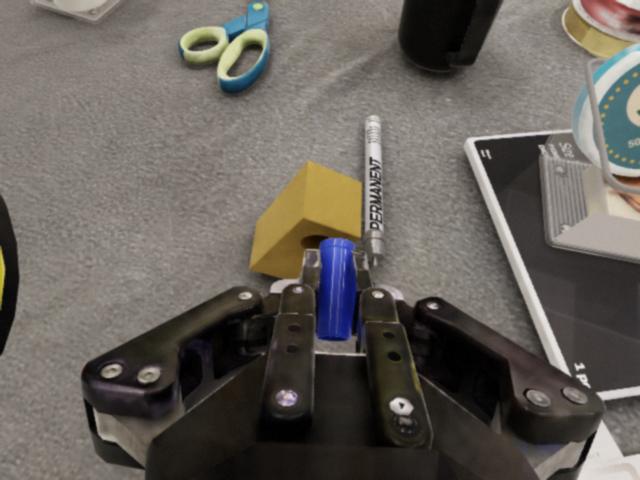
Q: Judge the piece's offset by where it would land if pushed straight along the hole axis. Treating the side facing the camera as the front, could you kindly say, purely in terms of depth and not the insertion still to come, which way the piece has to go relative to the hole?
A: Toward the back
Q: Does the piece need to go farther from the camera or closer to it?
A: Farther from the camera, by 19 mm.
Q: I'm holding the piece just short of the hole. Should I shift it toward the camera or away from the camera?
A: I should shift it away from the camera.
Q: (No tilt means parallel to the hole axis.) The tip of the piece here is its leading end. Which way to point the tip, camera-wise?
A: Away from the camera.
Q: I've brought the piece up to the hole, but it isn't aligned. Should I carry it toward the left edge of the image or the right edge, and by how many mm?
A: The left edge, 10 mm
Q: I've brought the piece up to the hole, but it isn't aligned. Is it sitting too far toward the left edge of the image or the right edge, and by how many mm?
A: The right edge, 10 mm
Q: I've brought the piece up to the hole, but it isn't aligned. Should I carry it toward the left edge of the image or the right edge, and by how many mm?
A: The left edge, 10 mm
